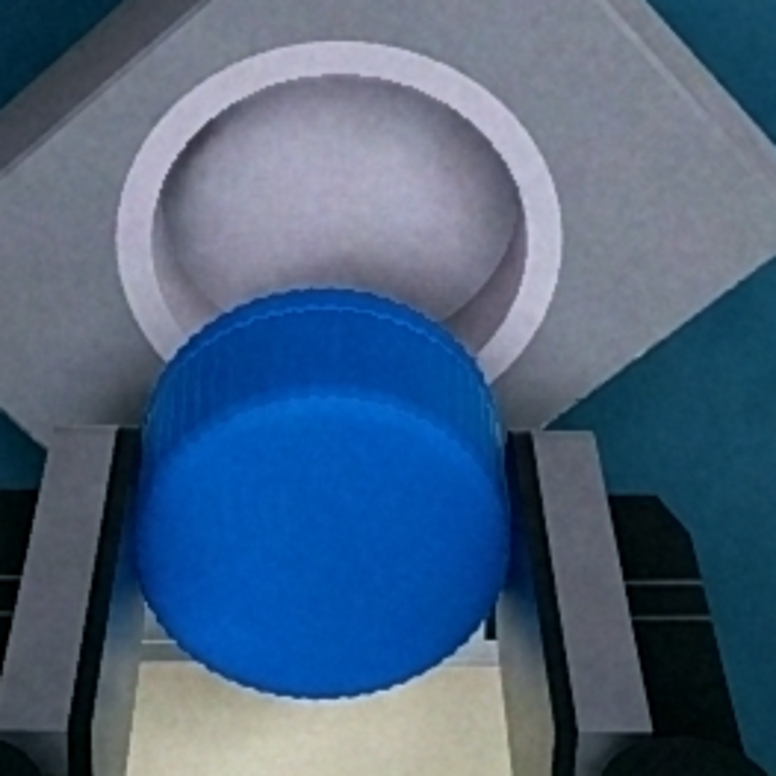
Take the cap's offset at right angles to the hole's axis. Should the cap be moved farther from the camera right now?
No
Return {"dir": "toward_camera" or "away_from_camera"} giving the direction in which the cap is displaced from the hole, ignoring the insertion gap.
{"dir": "away_from_camera"}
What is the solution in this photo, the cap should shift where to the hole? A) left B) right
B
